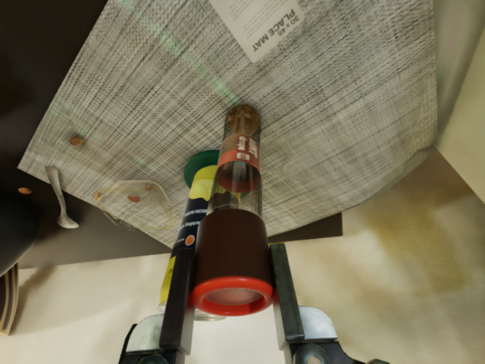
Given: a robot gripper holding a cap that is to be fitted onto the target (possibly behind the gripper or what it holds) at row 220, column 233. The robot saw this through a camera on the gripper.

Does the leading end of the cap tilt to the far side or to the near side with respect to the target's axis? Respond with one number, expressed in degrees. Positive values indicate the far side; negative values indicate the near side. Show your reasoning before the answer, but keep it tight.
If it were straight, the cap would be seen about 61° from end-on
It's seen about 54° from end-on
Its rear end leans 61 - 54 = 7° to the near side, so its leading end points to the far side
Answer: 7
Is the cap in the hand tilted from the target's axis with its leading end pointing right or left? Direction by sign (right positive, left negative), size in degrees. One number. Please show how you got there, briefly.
Leading end at [232, 231]
30 mm back along its center line: [232, 284]
If it were straight, that would be at [226, 287]
The difference has a component of 5.6 px right
At about 2.14 px/mm, that's 5.6 / 2.14 = 2.6 mm
Its rear end leans asin(2.6 / 30) = 5° that way, so its leading end points left
Answer: -5
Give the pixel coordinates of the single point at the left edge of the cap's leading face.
[197, 230]
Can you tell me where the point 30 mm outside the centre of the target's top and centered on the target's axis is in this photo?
[228, 272]
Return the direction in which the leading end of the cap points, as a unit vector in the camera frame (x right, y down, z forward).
[-0.03, -0.65, 0.76]
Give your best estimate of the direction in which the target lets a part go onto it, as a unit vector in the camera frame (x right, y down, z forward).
[0.06, -0.73, 0.68]
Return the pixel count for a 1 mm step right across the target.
1.7
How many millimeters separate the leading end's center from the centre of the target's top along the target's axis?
7.1 mm
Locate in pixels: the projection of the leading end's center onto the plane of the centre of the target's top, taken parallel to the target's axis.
[233, 220]
